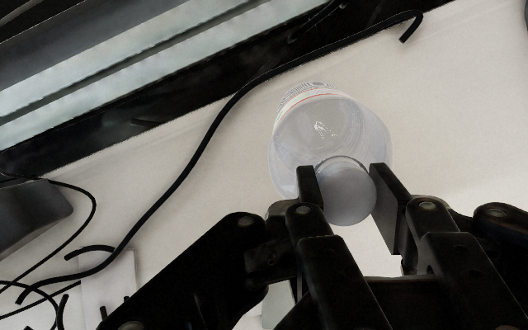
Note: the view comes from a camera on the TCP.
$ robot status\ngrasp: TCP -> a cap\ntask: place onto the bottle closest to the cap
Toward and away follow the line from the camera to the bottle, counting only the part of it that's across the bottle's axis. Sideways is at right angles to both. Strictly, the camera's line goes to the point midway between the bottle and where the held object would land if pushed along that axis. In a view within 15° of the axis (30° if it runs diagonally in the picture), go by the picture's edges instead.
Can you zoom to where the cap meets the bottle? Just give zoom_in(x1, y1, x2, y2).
zoom_in(310, 130, 420, 240)
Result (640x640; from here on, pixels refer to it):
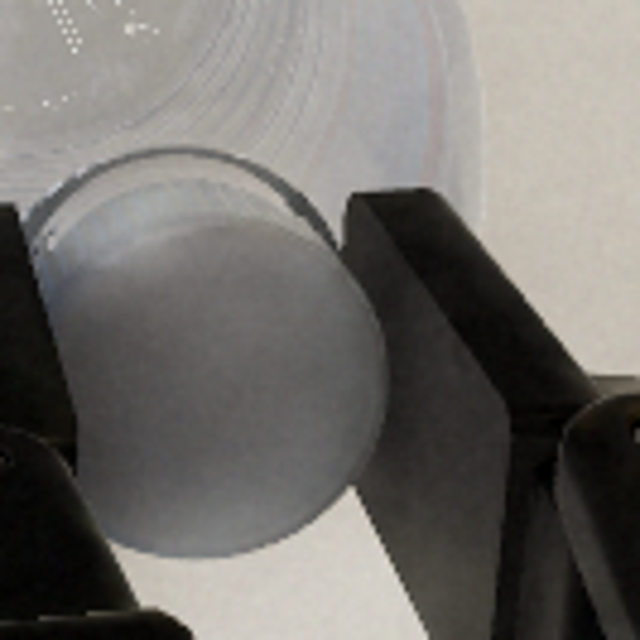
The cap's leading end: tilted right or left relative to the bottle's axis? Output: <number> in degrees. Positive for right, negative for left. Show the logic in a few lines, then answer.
Leading end at (166, 319)
10 mm back along its center line: (189, 364)
If it were straight, that would be at (183, 363)
The difference has a component of 5.1 px right
At about 14.22 px/mm, that's 5.1 / 14.22 = 0.4 mm
Its rear end leans asin(0.4 / 10) = 2° that way, so its leading end points left
=> -2
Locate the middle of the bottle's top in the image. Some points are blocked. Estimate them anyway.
(161, 278)
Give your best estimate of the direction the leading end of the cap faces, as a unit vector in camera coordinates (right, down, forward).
[0.01, -0.28, 0.96]
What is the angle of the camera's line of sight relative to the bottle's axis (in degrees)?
19°
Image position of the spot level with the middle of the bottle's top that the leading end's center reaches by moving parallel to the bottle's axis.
(160, 303)
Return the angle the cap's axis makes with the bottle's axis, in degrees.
2°
